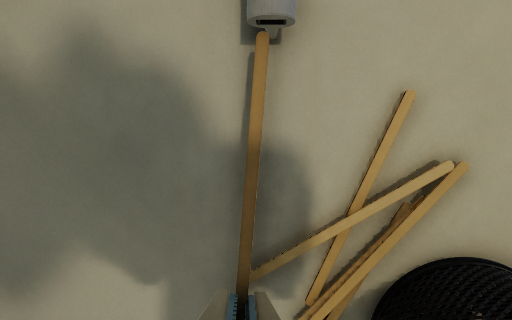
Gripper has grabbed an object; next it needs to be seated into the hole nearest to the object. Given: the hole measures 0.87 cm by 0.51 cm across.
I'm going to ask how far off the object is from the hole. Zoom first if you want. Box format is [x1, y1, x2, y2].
[190, 0, 320, 130]
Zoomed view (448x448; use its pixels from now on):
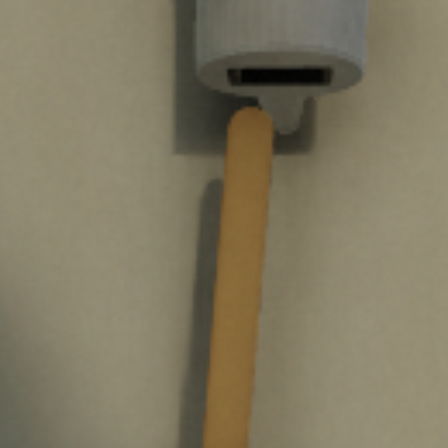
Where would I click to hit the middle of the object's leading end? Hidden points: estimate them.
(253, 108)
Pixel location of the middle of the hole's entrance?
(280, 76)
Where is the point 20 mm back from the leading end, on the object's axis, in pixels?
(236, 306)
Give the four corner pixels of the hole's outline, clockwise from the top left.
(235, 69), (323, 68), (322, 83), (238, 83)
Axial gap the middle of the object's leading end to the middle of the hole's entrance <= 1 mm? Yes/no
no
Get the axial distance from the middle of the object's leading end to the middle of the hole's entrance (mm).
3.0
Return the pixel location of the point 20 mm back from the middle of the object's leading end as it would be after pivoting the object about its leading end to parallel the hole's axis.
(249, 309)
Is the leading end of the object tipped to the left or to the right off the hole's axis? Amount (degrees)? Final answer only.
4° right
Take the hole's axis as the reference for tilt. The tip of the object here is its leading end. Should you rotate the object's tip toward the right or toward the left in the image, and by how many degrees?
Toward the left, 4°
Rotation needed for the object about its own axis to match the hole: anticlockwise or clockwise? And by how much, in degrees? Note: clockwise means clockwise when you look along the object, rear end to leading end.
Unclear from this view: somewhere between 14° clockwise and 21° anticlockwise. A closer look or another angle would help.
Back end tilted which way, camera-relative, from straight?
Toward the camera.
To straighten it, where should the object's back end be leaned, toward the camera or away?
It should be leaned away from the camera.
